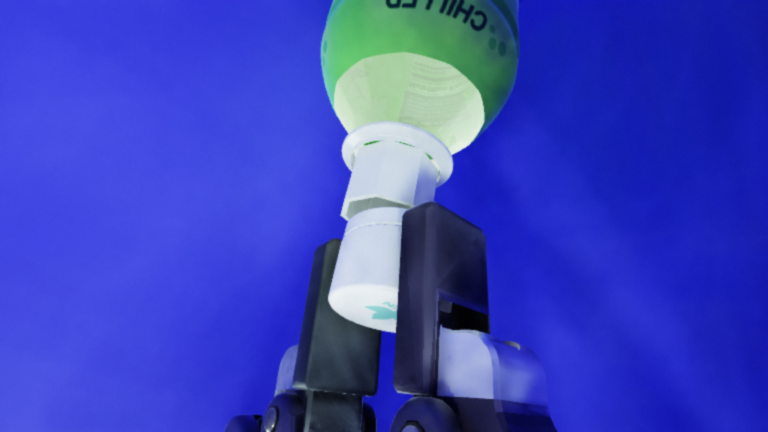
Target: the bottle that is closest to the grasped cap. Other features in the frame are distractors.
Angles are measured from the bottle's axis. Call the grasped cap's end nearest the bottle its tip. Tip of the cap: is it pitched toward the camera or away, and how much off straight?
Away, 5°
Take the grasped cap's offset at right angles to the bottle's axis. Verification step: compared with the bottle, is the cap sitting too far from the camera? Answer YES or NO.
YES
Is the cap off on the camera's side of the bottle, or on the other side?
the other side
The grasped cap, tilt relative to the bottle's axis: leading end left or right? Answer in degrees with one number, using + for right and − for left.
-1
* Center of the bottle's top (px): [384, 218]
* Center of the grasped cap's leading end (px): [401, 238]
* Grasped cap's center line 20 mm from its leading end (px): [389, 311]
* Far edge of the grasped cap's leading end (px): [395, 263]
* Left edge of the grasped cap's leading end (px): [346, 228]
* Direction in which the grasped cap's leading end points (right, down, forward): [0.17, -0.82, 0.54]
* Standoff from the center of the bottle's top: 4.1 mm
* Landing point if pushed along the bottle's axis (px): [404, 225]
